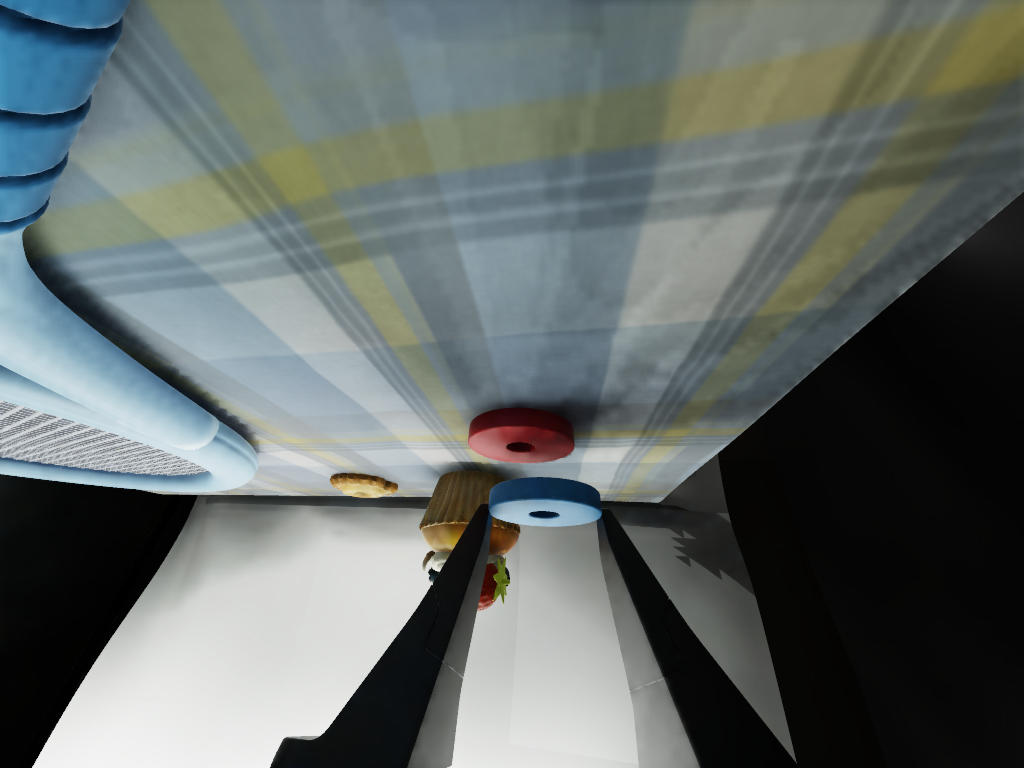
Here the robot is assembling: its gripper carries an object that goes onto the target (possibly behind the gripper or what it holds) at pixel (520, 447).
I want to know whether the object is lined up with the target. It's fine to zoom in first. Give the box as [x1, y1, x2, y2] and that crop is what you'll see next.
[430, 370, 660, 600]
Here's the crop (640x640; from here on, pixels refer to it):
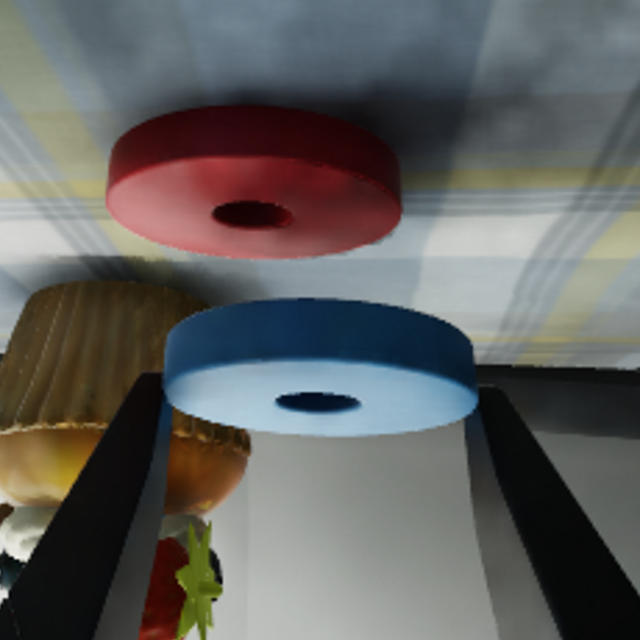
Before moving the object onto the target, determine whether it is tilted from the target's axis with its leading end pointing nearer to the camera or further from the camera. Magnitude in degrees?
further, 4°
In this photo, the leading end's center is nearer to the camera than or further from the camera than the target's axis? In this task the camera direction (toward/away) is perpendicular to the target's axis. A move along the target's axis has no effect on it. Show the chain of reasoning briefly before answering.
Leading end at [317, 346], target at [252, 216]
Gap along the axis ≈ 16.7 mm
Pushed straight on, it lands at [316, 235]
Its miss has a component of 16.7 px further from the camera
Scale that way ≈ 2.17 px/mm
Offset = 16.7 / 2.17 = 7.7 mm
So: further
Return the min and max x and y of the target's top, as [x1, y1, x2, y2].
[103, 157, 403, 261]
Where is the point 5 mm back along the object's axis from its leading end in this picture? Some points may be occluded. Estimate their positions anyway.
[317, 382]
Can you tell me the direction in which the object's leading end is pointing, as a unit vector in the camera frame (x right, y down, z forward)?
[0.05, -0.82, 0.57]
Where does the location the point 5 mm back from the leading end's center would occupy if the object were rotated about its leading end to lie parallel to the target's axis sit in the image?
[317, 383]
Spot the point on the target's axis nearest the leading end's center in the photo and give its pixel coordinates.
[248, 332]
